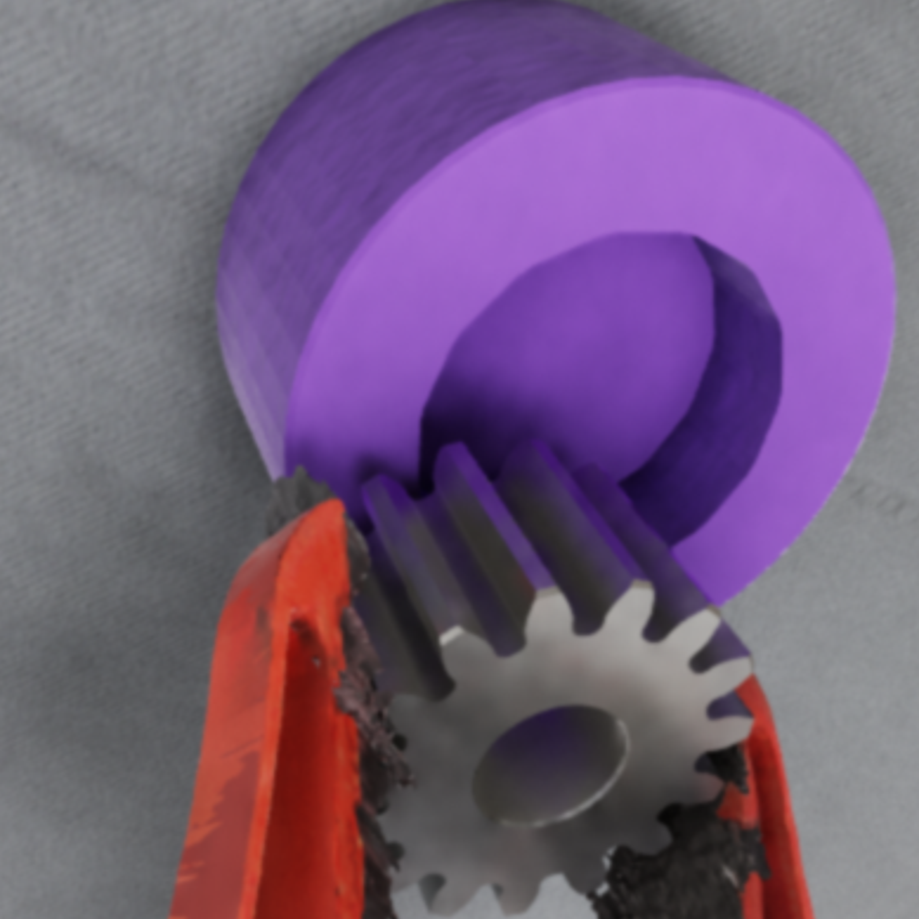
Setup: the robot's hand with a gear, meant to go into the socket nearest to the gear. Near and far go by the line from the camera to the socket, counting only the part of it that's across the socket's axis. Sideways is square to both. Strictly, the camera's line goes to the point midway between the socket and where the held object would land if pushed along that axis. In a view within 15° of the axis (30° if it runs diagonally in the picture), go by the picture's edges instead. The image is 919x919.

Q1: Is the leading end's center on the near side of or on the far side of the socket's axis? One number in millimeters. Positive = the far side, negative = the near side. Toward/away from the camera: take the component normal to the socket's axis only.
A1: 3.8

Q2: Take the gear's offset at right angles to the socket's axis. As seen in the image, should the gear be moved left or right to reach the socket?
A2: Right

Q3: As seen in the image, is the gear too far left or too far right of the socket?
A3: Too far left

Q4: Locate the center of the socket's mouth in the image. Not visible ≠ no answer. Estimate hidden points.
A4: (605, 425)

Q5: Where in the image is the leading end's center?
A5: (463, 607)

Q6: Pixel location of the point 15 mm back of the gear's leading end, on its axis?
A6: (511, 695)

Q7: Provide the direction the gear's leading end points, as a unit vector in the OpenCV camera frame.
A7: [-0.27, -0.59, 0.76]

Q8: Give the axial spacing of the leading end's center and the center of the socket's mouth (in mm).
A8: 6.4

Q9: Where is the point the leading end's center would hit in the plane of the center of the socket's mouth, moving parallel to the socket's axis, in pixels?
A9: (444, 574)

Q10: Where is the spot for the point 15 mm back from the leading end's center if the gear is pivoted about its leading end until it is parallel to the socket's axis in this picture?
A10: (513, 694)

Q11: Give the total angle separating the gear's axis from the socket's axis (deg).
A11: 1
